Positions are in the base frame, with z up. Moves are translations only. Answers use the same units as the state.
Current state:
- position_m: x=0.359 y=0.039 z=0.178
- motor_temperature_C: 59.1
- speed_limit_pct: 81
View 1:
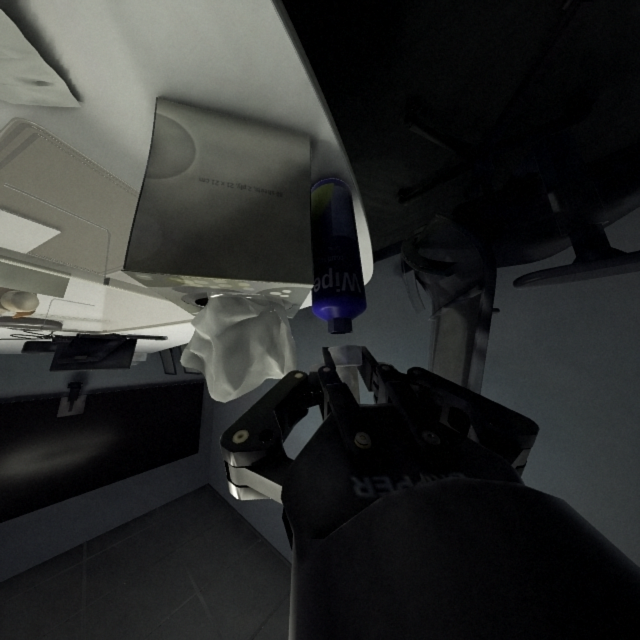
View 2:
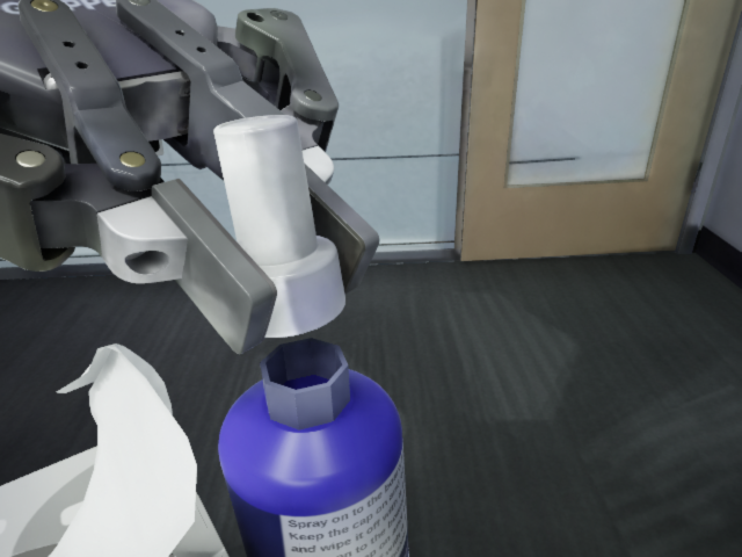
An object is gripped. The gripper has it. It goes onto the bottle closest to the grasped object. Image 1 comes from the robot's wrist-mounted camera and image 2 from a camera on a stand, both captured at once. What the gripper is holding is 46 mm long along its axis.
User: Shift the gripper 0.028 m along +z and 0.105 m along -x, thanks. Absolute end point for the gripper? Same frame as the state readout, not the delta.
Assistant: x=0.254 y=0.039 z=0.206
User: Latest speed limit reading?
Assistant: 81%
